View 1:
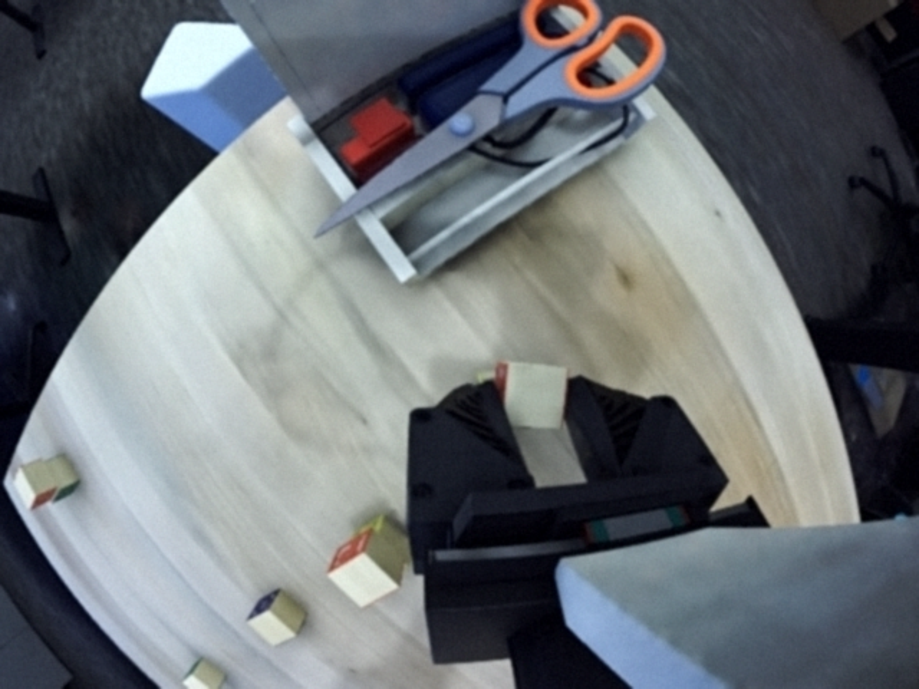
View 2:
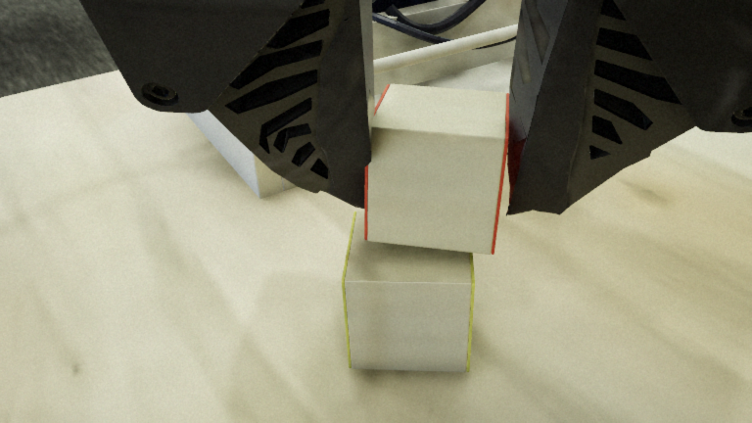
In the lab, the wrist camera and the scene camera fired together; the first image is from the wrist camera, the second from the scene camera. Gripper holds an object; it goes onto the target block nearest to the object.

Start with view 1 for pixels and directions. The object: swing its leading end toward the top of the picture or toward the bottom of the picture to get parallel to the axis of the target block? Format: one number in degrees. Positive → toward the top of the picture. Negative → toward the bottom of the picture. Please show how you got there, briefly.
Leading end at (521, 390)
20 mm back along its center line: (531, 394)
If it were straight, that would be at (529, 397)
The difference has a component of 2.9 px toward the top of the picture
At about 2.02 px/mm, that's 2.9 / 2.02 = 1.4 mm
Its tail end leans asin(1.4 / 20) = 4° that way, so its leading end points toward the bottom of the picture
Final answer: 4

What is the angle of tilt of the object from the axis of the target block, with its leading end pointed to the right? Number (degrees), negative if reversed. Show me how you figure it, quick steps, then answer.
Leading end at (521, 390)
20 mm back along its center line: (531, 394)
If it were straight, that would be at (529, 397)
The difference has a component of 1.8 px to the right
At about 2.01 px/mm, that's 1.8 / 2.01 = 0.9 mm
Its tail end leans asin(0.9 / 20) = 3° that way, so its leading end points to the left
Final answer: -3

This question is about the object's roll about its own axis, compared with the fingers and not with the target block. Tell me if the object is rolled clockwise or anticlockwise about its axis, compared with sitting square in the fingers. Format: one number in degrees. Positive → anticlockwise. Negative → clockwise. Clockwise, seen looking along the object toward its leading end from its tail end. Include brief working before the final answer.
Across its leading end, its midline runs from (518, 417) to (524, 363)
Square in the fingers, that would run from (521, 417) to (521, 363)
So it's rolled about 6° clockwise
Final answer: -6

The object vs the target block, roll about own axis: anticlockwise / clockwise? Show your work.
Across its leading end, its midline runs from (518, 417) to (524, 363)
Matched to the target block, that would run from (521, 417) to (521, 363)
So it's rolled about 6° clockwise
Final answer: clockwise

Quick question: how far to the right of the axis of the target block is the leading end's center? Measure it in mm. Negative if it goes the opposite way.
5.9

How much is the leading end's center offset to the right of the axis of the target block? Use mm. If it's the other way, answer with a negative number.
5.9

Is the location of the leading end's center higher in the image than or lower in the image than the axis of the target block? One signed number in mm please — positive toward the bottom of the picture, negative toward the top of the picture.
-7.6
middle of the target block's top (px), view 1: (509, 403)
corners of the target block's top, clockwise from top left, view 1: (481, 377), (537, 376), (536, 428), (481, 430)
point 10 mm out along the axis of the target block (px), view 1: (512, 407)
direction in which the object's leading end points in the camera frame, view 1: [-0.08, 0.01, 1.00]
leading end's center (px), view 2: (434, 217)
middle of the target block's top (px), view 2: (409, 243)
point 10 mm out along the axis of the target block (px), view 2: (409, 209)
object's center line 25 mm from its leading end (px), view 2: (441, 124)
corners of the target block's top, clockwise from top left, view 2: (353, 209), (469, 211), (475, 283), (340, 280)
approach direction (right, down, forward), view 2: [0.04, 0.83, 0.55]
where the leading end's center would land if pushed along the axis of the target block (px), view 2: (434, 226)
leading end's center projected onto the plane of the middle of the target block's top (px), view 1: (520, 389)
